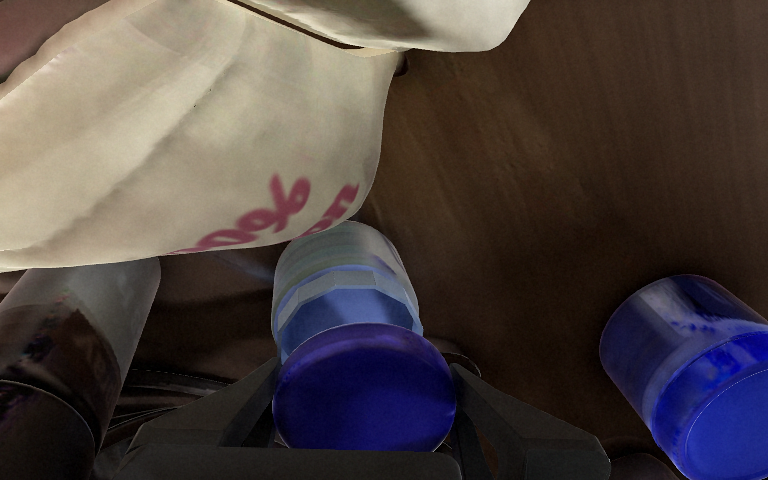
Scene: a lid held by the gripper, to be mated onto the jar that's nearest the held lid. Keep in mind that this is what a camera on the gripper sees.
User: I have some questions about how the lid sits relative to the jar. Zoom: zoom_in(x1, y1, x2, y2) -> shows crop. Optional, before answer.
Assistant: zoom_in(200, 170, 510, 480)
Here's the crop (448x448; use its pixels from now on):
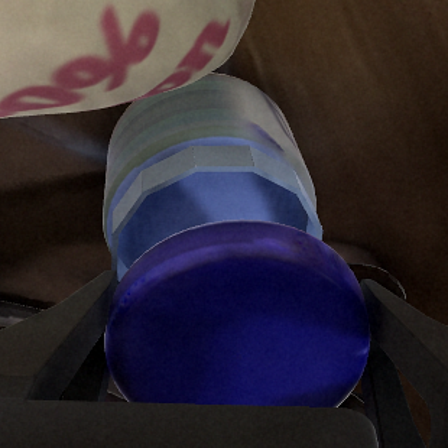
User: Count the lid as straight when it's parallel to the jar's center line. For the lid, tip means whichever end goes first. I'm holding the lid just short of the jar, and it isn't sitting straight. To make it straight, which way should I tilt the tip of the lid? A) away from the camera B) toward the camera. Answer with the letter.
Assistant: B
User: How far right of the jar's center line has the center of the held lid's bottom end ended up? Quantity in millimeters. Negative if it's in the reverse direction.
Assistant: 2.8
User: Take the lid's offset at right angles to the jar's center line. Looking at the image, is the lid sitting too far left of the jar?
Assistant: No
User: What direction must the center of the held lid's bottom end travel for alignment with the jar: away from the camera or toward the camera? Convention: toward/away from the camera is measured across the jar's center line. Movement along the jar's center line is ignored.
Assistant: toward
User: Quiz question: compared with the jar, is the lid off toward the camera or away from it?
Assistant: Away from it
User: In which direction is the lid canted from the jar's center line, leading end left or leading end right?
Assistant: right
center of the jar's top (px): (217, 255)
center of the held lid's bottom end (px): (240, 316)
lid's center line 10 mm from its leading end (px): (240, 346)
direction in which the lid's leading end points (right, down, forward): [-0.04, -0.44, 0.89]
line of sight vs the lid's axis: 41.2 deg
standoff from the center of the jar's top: 16.4 mm
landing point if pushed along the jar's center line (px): (231, 271)
